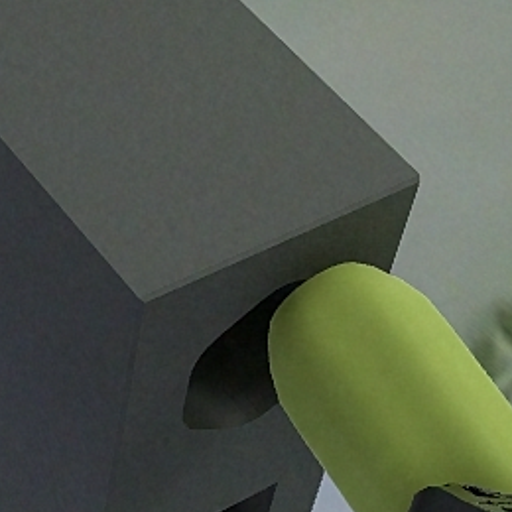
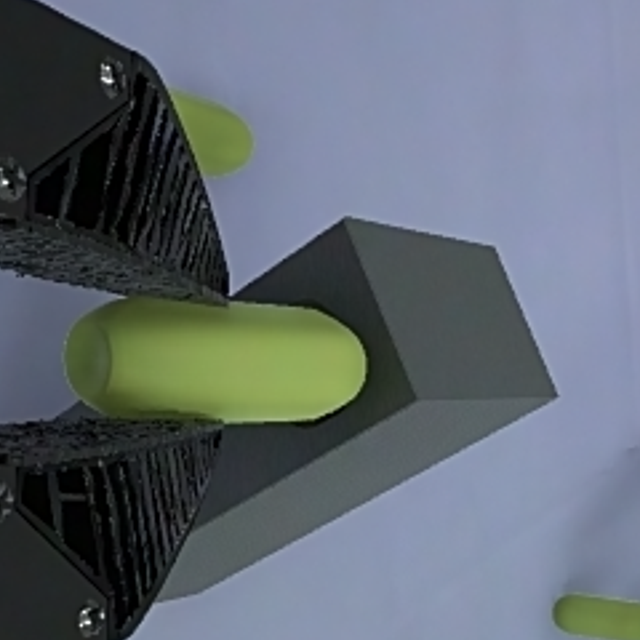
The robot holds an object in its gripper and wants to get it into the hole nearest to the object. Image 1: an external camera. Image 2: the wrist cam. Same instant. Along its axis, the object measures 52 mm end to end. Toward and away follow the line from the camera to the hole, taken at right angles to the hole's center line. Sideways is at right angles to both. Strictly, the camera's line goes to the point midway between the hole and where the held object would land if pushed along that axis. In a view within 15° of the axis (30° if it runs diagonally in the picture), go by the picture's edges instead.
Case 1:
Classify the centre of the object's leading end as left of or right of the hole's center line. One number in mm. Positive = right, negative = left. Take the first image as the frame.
8.8
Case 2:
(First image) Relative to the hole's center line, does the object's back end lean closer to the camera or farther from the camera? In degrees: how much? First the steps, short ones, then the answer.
Leading end at (316, 299)
20 mm back along its center line: (412, 432)
If it were straight, that would be at (426, 416)
The difference has a component of 3.7 px farther from the camera
At about 3.25 px/mm, that's 3.7 / 3.25 = 1.1 mm
Its back end leans asin(1.1 / 20) = 3° that way, so its leading end points closer to the camera
=> 3 degrees farther
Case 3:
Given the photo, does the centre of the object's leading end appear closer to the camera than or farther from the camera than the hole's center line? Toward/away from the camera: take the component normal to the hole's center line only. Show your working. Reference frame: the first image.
The first image: leading end at (316, 299), hole at (267, 356)
The second image: leading end at (342, 365), hole at (306, 363)
Let g be the gap along the axis, d the offset away from the first image's camera, and s the offset to the right in the first image
s ≈ 8.8 mm
In the first image it looks -1.2 mm out along the axis: 0.9 g + 0.44 d - 0.01 s = -1.2
In the second image it looks 0.1 mm across the axis (down is positive): 0.88 d + 0.47 s = 0.1
Solving: g = 1.0 mm, d = -4.6 mm
=> Closer
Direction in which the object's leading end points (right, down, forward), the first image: [-0.50, -0.77, 0.39]
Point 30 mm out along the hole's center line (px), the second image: (187, 361)
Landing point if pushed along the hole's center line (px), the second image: (346, 365)
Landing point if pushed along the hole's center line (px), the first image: (311, 293)
